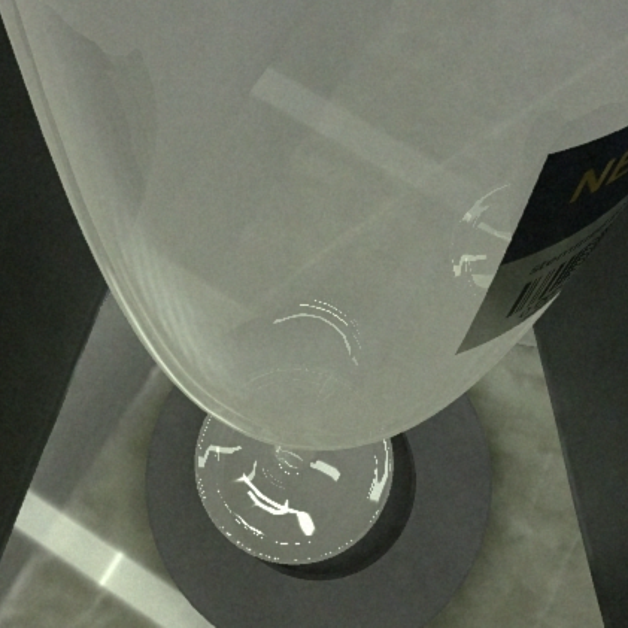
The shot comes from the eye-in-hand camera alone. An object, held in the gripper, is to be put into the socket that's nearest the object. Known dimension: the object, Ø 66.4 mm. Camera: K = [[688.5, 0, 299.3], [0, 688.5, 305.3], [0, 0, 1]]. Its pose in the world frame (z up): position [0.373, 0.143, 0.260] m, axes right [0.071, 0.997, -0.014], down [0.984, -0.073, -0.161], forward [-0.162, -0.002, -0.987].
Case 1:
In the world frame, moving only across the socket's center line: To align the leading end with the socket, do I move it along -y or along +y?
+y
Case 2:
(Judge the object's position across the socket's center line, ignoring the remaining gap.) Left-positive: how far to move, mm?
-8.0 mm
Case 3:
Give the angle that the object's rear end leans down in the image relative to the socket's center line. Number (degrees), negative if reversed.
-14
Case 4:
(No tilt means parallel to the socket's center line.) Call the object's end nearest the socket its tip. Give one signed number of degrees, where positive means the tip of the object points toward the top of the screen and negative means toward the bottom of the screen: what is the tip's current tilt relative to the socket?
-14
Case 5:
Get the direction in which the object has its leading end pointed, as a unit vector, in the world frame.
[0.23, -0.06, -0.97]
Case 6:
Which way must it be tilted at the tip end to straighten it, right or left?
right
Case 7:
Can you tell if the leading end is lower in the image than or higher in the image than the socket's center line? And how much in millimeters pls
6.6 mm higher
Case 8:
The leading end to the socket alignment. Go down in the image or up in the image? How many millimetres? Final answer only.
6.6 mm down
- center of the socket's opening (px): [317, 477]
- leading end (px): [294, 459]
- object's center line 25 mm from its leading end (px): [296, 444]
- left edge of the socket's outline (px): [220, 477]
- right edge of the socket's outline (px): [416, 477]
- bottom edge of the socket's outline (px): [318, 580]
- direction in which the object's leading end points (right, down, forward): [-0.03, 0.39, 0.92]
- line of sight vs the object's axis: 11 deg
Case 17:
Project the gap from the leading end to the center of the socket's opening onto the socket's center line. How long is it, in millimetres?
Can't tell exactly when looking along the axis: roughly 0 to 25 mm. A look from the side would help.
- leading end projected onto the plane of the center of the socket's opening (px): [294, 458]
